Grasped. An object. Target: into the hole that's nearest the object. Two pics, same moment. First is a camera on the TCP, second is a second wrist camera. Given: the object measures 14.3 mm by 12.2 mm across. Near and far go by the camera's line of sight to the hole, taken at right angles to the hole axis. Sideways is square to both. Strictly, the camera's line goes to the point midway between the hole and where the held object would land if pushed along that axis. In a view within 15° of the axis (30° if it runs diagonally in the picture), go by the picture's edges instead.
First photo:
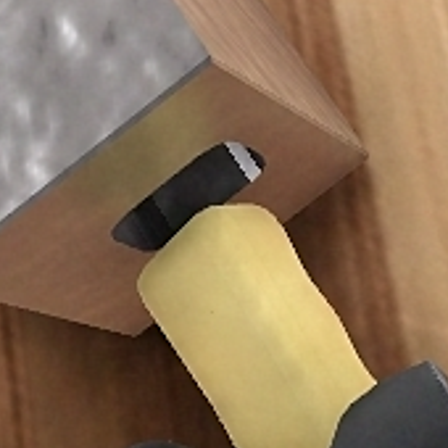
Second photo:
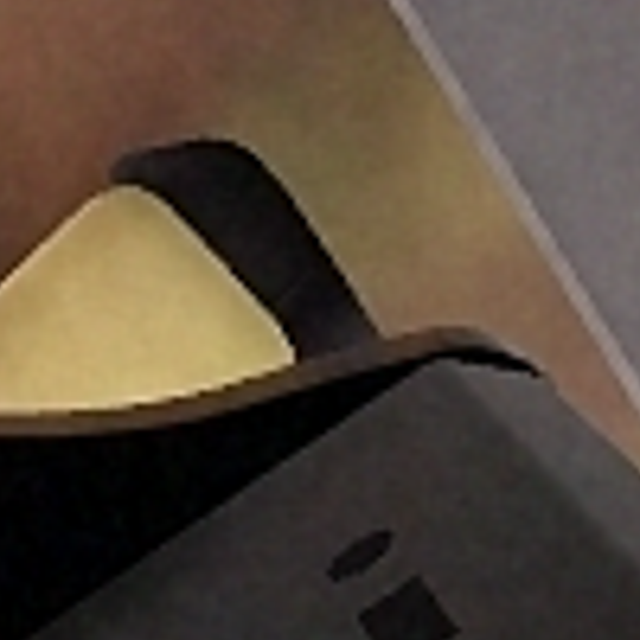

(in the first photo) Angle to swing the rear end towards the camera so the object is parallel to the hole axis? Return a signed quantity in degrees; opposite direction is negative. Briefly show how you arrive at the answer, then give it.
Leading end at x=193, y=235
20 mm back along its center line: x=299, y=400
If it were straight, that would be at x=297, y=401
The difference has a component of 1.1 px further from the camera
At about 2.65 px/mm, that's 1.1 / 2.65 = 0.4 mm
Its rear end leans asin(0.4 / 20) = 1° that way, so its leading end points nearer to the camera
So: 1
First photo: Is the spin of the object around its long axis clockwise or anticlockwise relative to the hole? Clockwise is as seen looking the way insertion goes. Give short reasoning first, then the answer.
Across its leading end, its midline runs from x=154, y=275 to x=233, y=194
Matched to the hole, that would run from x=143, y=275 to x=244, y=195
So it's rolled about 20° anticlockwise
So: Anticlockwise
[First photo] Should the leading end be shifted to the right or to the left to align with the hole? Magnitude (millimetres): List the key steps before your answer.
Leading end at x=193, y=235, hole at x=188, y=197
Gap along the axis ≈ 3.8 mm
Pushed straight in, it lands at x=175, y=205
Its miss has a component of 16.1 px to the left
Scale that way ≈ 9.7 px/mm
Offset = 16.1 / 9.7 = 1.7 mm
So: 1.7 mm right
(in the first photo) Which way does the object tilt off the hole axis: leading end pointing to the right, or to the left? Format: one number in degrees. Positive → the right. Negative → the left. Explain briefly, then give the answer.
Leading end at x=193, y=235
20 mm back along its center line: x=299, y=400
If it were straight, that would be at x=297, y=401
The difference has a component of 2.8 px to the right
At about 10.31 px/mm, that's 2.8 / 10.31 = 0.3 mm
Its rear end leans asin(0.3 / 20) = 1° that way, so its leading end points to the left
So: -1
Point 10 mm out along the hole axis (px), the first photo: x=238, y=276
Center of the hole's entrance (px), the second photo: x=250, y=273
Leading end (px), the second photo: x=195, y=289
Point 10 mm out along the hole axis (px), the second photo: x=128, y=383
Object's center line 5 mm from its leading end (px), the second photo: x=133, y=345
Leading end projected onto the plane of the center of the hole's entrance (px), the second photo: x=242, y=247
